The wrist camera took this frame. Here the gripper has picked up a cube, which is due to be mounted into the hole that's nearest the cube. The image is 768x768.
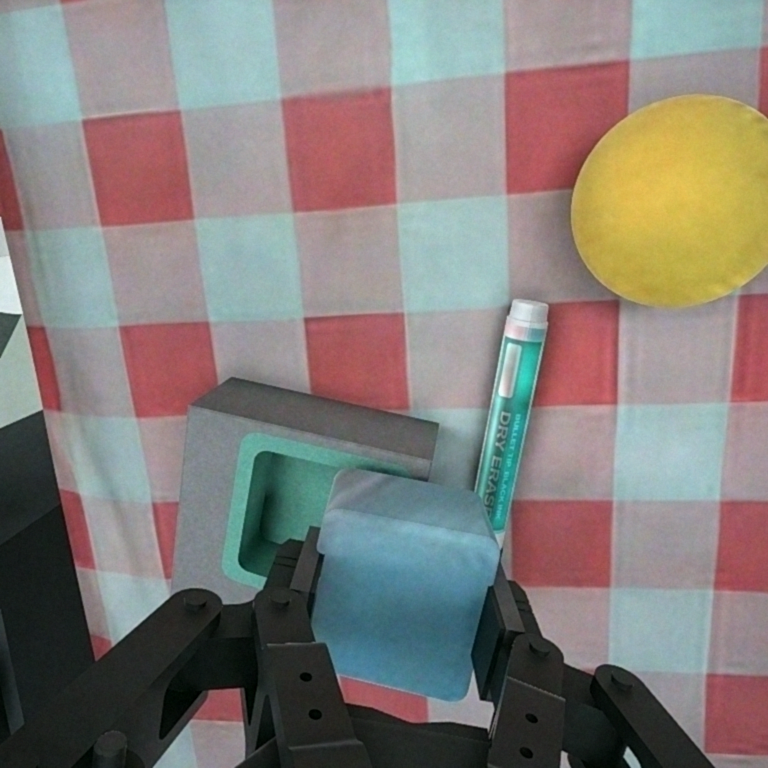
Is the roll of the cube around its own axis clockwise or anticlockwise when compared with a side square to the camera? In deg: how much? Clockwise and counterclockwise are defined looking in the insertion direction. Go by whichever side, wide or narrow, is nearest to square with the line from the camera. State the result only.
Clockwise, 11°
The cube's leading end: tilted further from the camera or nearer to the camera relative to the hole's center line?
Further
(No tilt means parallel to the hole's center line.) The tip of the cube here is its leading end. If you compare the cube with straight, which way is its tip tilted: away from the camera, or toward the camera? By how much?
Away from the camera, 6 degrees
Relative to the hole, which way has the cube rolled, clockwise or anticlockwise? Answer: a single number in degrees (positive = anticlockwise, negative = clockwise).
0
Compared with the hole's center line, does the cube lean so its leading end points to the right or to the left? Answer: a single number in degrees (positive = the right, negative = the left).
-6
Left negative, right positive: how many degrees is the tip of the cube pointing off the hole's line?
-6°
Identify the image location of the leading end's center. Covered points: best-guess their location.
[395, 547]
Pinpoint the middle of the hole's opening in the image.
[313, 530]
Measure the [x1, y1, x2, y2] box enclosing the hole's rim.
[235, 447, 397, 609]
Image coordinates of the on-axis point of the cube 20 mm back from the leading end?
[395, 577]
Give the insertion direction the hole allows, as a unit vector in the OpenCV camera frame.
[0.14, -0.26, 0.95]
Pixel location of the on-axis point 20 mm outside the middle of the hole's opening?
[297, 559]
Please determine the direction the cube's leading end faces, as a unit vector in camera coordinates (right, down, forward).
[0.02, -0.20, 0.98]
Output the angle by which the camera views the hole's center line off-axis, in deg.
32°
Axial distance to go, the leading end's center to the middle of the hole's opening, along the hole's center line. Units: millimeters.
7.3 mm
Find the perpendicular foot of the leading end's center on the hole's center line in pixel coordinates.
[307, 540]
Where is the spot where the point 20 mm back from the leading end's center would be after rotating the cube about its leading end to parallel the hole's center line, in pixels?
[387, 580]
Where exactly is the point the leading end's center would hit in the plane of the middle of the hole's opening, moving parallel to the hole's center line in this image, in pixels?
[398, 537]
